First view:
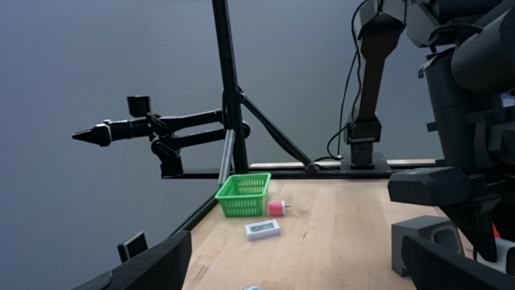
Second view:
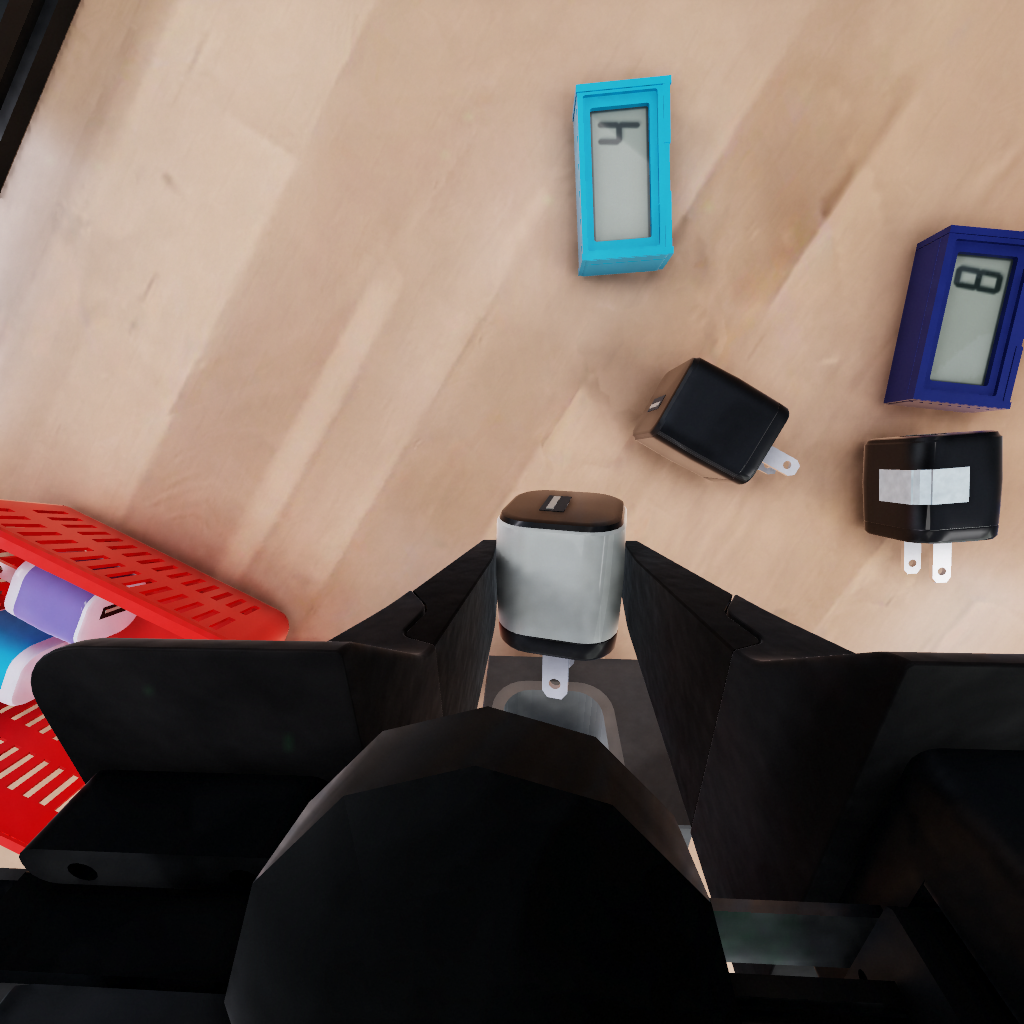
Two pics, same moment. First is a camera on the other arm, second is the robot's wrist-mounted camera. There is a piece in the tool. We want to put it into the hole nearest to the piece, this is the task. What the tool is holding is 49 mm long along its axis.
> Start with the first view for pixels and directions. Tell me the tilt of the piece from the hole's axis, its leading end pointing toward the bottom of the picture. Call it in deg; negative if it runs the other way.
-8.7
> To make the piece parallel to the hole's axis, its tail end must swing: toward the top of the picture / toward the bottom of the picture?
up
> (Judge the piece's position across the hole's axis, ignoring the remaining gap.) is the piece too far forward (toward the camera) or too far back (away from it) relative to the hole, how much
too far forward, 2.2 mm
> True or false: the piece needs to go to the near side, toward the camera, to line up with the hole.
False
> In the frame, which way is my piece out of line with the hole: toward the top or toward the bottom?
top
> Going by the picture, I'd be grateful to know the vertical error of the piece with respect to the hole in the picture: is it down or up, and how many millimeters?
Up, 5.1 mm
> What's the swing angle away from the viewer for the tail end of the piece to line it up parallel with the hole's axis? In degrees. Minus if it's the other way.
-4.1
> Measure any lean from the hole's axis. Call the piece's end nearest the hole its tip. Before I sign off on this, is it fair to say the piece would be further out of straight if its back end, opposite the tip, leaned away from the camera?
Yes
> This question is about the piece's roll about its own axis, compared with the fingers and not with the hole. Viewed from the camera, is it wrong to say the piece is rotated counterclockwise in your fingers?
Yes
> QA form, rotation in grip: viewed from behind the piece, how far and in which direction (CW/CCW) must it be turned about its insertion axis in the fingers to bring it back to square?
12.6° CCW
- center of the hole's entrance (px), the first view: (446, 243)
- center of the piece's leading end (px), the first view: (467, 243)
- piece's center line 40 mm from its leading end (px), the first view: (507, 258)
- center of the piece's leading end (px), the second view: (558, 680)
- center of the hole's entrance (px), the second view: (554, 733)
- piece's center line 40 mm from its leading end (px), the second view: (563, 540)
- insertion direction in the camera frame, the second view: [0.00, 0.90, 0.45]
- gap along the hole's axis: 28.4 mm
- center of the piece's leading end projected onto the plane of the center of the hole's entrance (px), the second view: (554, 750)
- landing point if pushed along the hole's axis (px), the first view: (444, 238)
